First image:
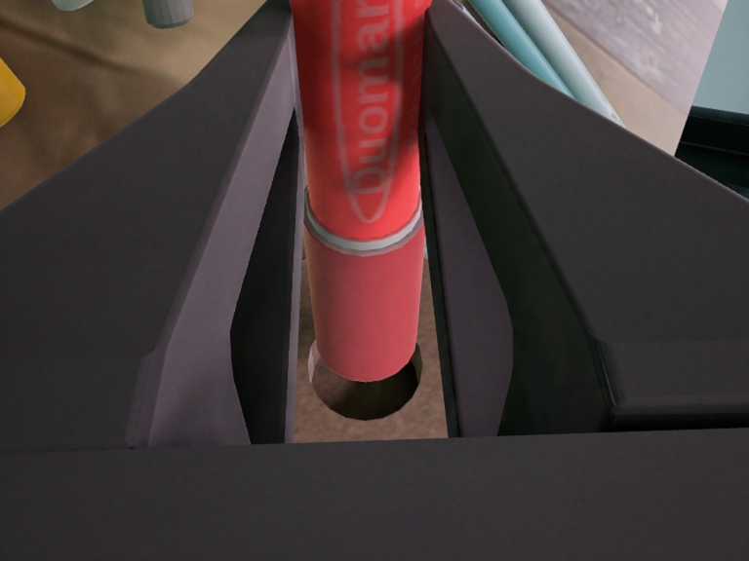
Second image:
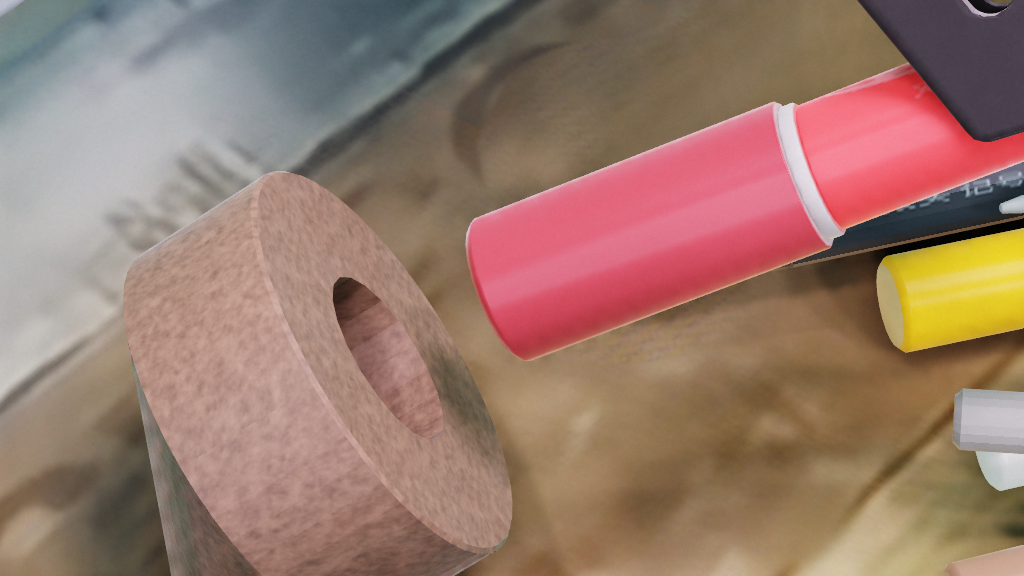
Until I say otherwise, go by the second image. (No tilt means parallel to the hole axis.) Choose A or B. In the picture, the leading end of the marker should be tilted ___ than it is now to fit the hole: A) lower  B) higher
A
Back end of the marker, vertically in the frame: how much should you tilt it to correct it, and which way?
10.3°, up
